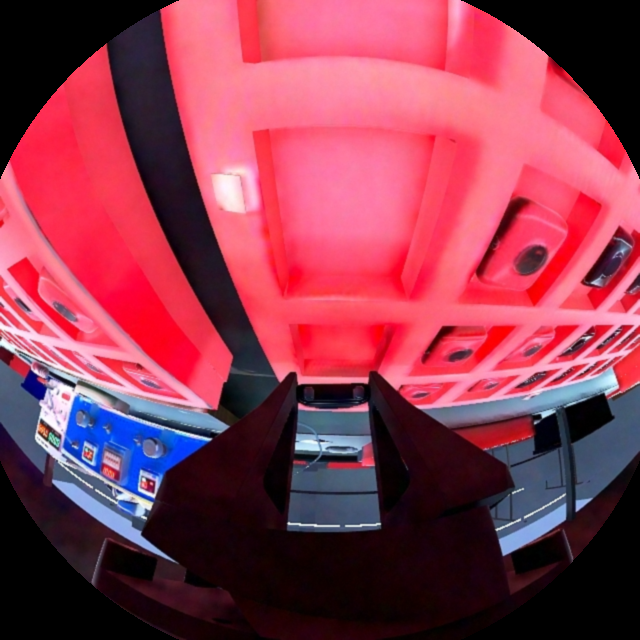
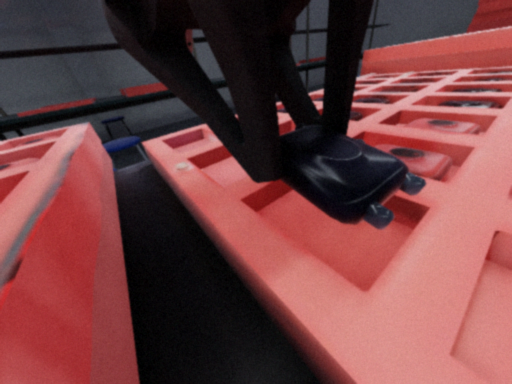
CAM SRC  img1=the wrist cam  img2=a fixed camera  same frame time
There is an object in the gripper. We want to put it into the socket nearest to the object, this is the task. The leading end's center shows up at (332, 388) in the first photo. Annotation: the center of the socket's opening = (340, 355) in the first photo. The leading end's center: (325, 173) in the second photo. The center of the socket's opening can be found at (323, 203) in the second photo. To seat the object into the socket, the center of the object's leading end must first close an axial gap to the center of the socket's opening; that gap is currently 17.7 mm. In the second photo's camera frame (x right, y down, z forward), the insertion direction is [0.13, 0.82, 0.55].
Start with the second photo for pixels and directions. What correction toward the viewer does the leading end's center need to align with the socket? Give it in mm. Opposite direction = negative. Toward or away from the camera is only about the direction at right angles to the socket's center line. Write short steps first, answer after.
The second photo: leading end at (325, 173), socket at (323, 203)
The first photo: leading end at (332, 388), socket at (340, 355)
Let g be the gap along the axis, d the offset away from the second photo's camera, and s the offset to the right in the second photo
s ≈ -0.2 mm
In the second photo it looks 11.1 mm out along the axis: 0.79 g + 0.61 d = 11.1
In the first photo it looks 16.8 mm out along the axis: 0.89 g - 0.23 d + 0.39 s = 16.8
Solving: g = 17.7 mm, d = -4.8 mm
Answer: -4.8
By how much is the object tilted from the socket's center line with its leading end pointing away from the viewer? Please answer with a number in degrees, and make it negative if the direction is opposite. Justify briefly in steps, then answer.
If it were straight, the object would be seen about 61° from end-on
It's seen about 56° from end-on
Its tail end leans 61 - 56 = 5° toward the viewer, so its leading end points away from the viewer
Answer: 5
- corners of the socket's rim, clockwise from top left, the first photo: (287, 322), (398, 324), (375, 377), (301, 375)
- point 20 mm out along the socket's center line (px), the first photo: (340, 391)
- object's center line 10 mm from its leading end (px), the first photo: (332, 407)
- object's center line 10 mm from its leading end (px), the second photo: (334, 148)
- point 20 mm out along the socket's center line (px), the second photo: (326, 161)
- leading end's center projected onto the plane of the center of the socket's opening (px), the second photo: (322, 210)
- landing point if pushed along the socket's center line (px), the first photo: (333, 357)
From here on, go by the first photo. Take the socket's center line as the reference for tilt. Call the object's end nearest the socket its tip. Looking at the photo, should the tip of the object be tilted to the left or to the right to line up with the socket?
To the right.
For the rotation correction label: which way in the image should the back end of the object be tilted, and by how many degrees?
Left, 2°
